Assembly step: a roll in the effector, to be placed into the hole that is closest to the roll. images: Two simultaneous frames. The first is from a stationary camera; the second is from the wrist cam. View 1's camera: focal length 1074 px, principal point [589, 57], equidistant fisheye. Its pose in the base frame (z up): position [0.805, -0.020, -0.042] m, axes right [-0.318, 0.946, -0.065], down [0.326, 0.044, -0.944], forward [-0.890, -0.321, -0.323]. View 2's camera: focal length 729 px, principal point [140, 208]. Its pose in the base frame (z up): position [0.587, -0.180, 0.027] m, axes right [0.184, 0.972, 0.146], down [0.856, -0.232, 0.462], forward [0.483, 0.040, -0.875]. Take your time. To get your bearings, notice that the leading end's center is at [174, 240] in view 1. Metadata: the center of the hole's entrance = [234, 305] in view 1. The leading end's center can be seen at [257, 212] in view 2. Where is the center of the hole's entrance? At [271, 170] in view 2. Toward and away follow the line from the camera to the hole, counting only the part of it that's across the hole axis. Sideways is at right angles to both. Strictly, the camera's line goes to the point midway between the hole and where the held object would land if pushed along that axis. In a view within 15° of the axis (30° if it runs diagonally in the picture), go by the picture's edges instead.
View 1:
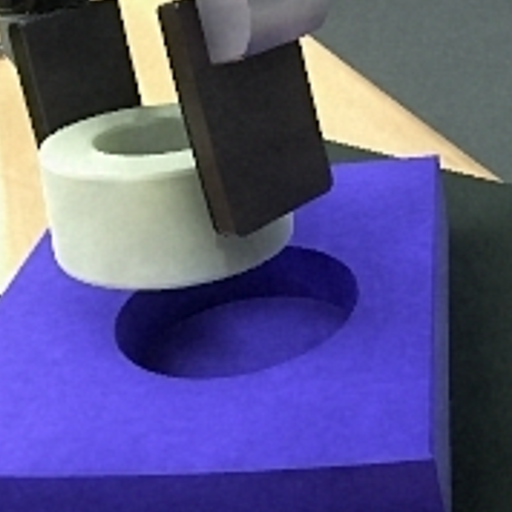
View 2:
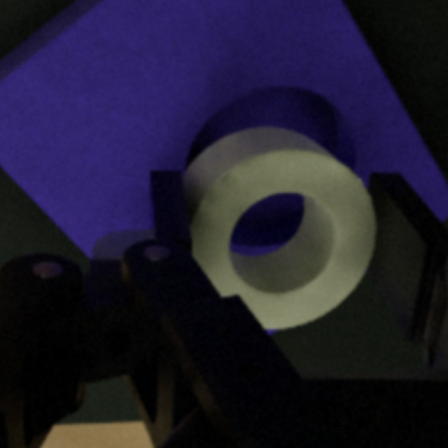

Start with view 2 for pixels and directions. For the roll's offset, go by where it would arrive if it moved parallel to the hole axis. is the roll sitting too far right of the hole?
no
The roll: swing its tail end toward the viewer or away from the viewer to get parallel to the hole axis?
Away
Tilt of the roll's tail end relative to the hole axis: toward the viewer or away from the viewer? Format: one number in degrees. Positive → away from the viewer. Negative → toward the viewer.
-6
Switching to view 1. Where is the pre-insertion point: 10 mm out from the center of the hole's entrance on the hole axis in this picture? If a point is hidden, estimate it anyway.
[223, 258]
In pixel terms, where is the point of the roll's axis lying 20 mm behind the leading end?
[159, 133]
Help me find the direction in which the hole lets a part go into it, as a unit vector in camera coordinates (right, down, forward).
[0.07, 0.94, 0.32]
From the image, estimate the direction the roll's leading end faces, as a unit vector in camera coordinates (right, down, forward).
[0.02, 0.98, 0.22]
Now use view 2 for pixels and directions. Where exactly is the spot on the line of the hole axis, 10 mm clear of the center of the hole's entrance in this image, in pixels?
[283, 187]
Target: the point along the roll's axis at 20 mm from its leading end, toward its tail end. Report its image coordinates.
[283, 244]
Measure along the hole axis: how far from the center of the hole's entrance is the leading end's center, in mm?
13.8 mm
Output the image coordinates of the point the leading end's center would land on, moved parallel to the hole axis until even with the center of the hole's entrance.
[242, 187]
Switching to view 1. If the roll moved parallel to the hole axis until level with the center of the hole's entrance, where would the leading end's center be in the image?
[191, 306]
